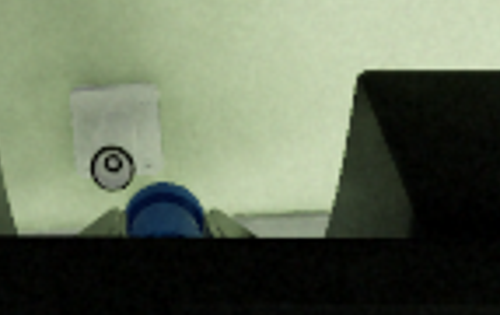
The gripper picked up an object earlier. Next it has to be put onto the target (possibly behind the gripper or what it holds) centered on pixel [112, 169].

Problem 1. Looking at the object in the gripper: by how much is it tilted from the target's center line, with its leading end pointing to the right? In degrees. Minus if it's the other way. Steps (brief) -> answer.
Leading end at (164, 225)
10 mm back along its center line: (165, 258)
If it were straight, that would be at (164, 260)
The difference has a component of 0.3 px to the right
At about 6.3 px/mm, that's 0.3 / 6.3 = 0.0 mm
Its back end leans asin(0.0 / 10) = 0° that way
Answer: 0
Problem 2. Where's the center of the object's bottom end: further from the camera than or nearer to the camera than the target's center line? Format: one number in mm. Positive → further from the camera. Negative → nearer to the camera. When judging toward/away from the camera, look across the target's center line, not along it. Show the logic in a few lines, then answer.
Leading end at (164, 225), target at (112, 169)
Gap along the axis ≈ 12.4 mm
Pushed straight on, it lands at (164, 187)
Its miss has a component of 13.5 px further from the camera
Scale that way ≈ 5.49 px/mm
Offset = 13.5 / 5.49 = 2.5 mm
Answer: 2.5
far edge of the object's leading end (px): (162, 270)
